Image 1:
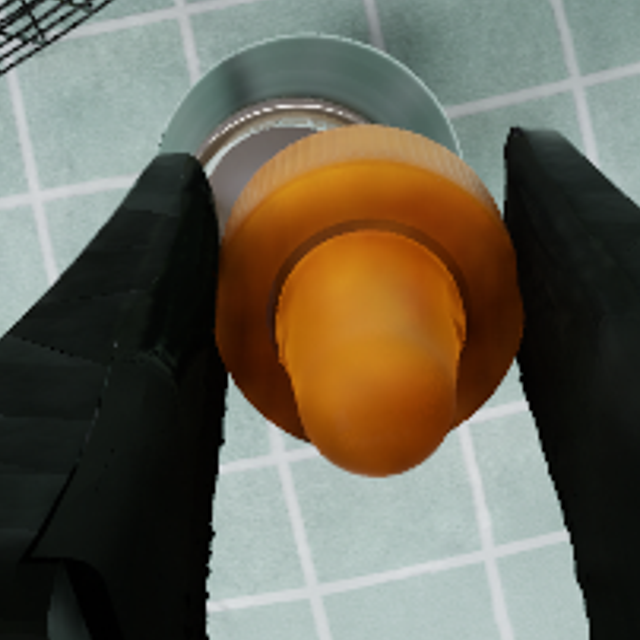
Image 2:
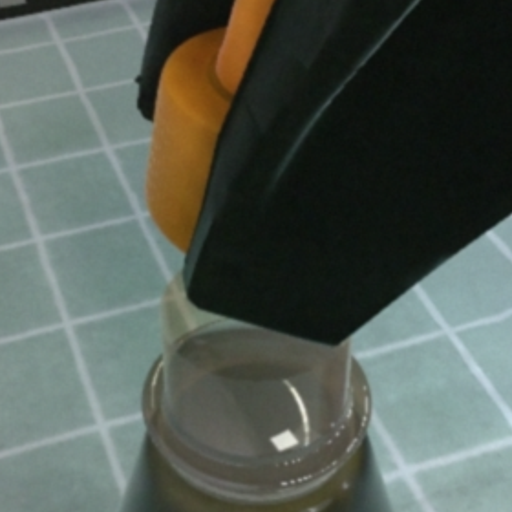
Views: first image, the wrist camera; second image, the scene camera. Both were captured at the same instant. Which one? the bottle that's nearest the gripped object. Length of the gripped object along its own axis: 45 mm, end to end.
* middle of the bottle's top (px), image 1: (295, 220)
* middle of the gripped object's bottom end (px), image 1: (365, 265)
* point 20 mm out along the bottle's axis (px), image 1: (287, 237)
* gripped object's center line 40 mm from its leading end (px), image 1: (377, 405)
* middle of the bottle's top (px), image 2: (256, 381)
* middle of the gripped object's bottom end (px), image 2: (266, 204)
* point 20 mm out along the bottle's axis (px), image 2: (256, 272)
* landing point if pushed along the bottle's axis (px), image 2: (265, 334)
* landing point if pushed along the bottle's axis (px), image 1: (362, 240)
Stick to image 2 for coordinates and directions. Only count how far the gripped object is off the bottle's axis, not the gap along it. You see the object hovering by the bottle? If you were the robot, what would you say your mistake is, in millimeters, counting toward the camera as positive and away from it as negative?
-9.0 mm
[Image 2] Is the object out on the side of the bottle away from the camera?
Yes
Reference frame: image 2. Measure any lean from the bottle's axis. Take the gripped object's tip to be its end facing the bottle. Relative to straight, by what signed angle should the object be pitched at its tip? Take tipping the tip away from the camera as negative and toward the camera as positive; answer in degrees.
-2°
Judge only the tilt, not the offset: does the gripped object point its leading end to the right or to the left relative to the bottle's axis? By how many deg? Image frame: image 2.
left, 7°
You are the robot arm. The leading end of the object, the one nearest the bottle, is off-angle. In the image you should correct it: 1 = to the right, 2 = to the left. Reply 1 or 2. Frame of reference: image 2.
1
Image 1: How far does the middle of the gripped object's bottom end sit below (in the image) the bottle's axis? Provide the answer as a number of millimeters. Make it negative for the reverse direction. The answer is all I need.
2.6
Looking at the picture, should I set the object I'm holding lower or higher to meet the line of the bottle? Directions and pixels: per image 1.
higher
